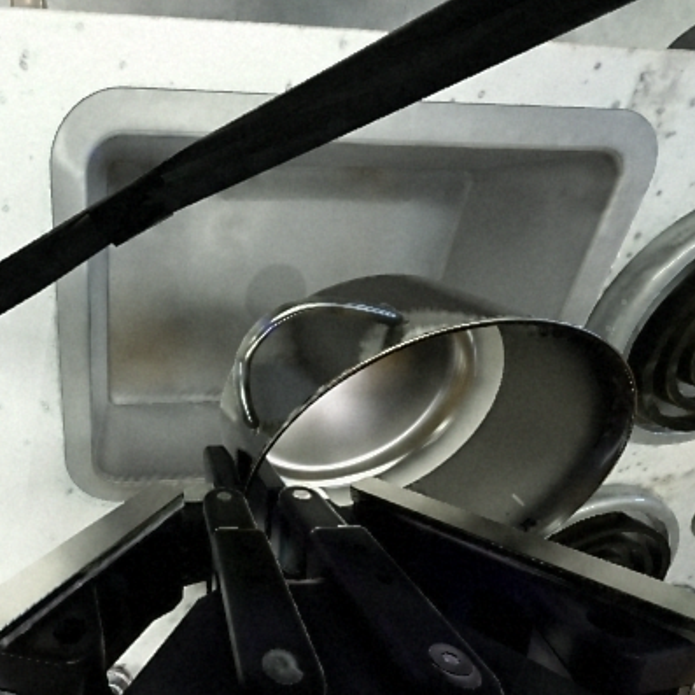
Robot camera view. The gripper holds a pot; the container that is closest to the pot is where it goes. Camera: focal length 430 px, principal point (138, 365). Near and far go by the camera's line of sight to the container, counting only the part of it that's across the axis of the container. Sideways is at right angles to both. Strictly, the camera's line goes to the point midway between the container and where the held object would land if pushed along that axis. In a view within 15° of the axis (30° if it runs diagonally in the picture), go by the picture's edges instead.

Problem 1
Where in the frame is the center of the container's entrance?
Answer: (333, 334)
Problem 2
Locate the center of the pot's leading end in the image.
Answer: (342, 391)
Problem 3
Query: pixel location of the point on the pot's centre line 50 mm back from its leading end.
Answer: (409, 468)
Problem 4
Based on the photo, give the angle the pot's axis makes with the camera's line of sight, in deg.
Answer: 44 degrees
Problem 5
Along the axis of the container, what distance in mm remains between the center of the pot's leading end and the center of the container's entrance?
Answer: 12.2 mm
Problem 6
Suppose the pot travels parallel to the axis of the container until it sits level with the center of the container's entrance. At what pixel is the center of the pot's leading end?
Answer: (329, 379)
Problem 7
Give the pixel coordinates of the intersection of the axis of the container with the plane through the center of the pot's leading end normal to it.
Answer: (347, 343)
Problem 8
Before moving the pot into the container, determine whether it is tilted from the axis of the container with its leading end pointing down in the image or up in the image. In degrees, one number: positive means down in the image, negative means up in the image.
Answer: -6
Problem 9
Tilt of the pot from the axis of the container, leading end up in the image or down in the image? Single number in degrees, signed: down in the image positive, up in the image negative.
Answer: -6
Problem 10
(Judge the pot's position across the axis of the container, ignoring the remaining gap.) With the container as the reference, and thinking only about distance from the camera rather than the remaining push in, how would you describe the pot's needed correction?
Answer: Closer to the camera
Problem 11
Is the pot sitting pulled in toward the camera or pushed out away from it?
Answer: Pushed out away from the camera, 15.5 mm.
